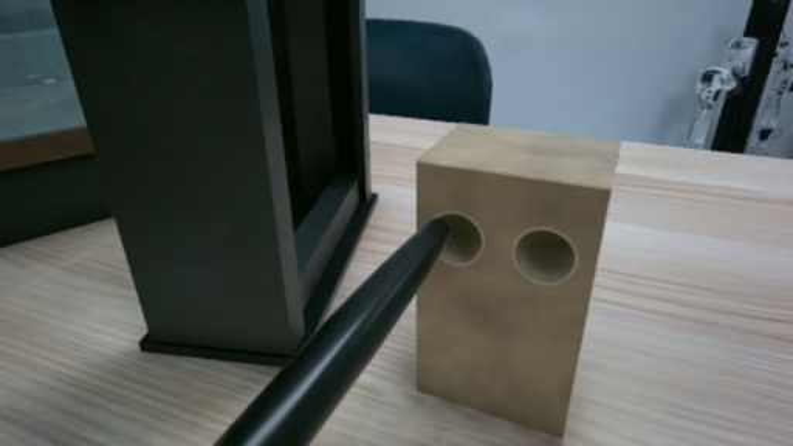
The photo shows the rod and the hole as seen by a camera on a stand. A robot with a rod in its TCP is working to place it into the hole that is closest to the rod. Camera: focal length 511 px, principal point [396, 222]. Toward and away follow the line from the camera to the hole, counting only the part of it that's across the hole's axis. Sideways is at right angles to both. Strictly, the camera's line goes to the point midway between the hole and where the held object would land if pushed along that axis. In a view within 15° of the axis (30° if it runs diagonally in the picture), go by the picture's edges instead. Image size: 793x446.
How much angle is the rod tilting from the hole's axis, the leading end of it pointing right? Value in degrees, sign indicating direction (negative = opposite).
0.2

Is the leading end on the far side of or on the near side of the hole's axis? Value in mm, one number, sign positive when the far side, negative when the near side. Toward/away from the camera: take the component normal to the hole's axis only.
-4.6

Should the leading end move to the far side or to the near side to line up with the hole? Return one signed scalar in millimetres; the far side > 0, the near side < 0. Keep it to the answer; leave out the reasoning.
4.6

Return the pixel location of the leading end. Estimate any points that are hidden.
[441, 227]

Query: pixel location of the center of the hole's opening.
[455, 239]

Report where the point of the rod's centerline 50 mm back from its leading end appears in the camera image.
[352, 338]

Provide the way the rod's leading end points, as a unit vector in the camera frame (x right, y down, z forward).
[0.42, -0.42, 0.80]

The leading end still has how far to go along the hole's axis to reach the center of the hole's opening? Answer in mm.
6.3 mm

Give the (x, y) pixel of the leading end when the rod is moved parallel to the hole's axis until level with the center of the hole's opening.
[449, 217]

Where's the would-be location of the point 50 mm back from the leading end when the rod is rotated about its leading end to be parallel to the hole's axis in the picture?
[352, 338]

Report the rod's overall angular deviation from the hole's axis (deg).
0.2°
